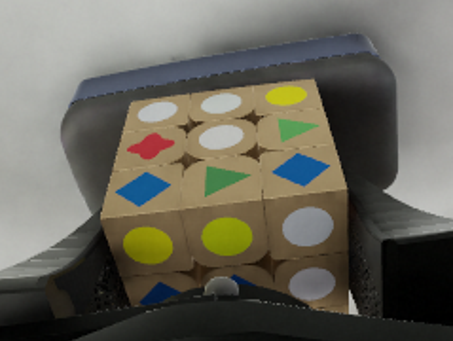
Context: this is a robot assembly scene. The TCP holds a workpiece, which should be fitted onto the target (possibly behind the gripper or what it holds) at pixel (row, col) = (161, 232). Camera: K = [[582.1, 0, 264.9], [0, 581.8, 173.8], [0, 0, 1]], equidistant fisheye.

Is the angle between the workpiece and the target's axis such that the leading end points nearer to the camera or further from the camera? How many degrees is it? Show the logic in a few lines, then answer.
If it were straight, the workpiece would be seen about 39° from end-on
It's seen about 34° from end-on
Its tail end leans 39 - 34 = 5° nearer to the camera, so its leading end points further from the camera
Answer: Further, 5°
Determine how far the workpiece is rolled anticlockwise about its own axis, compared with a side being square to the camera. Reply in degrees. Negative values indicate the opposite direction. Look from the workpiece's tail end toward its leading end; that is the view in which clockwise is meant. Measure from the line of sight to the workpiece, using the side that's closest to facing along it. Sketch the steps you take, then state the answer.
Across its leading end, its midline runs from (149, 175) to (319, 156)
Square to the camera, that would run from (148, 167) to (319, 164)
So it's rolled about 7° anticlockwise
Answer: +7
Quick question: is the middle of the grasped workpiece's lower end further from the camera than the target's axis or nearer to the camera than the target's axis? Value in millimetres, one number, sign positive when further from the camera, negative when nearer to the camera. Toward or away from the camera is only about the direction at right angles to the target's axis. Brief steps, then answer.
Leading end at (233, 166), target at (232, 161)
Gap along the axis ≈ 5.6 mm
Pushed straight on, it lands at (233, 155)
Its miss has a component of 6.0 px nearer to the camera
Scale that way ≈ 2.38 px/mm
Offset = 6.0 / 2.38 = 2.5 mm
Answer: -2.5
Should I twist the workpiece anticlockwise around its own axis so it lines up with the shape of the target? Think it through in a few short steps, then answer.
Across its leading end, its midline runs from (149, 175) to (319, 156)
Matched to the target, that would run from (150, 179) to (319, 152)
So it's rolled about 3° clockwise
Answer: Yes
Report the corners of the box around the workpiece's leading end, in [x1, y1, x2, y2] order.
[130, 78, 323, 239]
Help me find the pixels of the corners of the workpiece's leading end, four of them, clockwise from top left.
(130, 100), (314, 78), (323, 222), (166, 239)
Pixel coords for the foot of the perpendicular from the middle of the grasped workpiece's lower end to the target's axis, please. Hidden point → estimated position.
(233, 172)
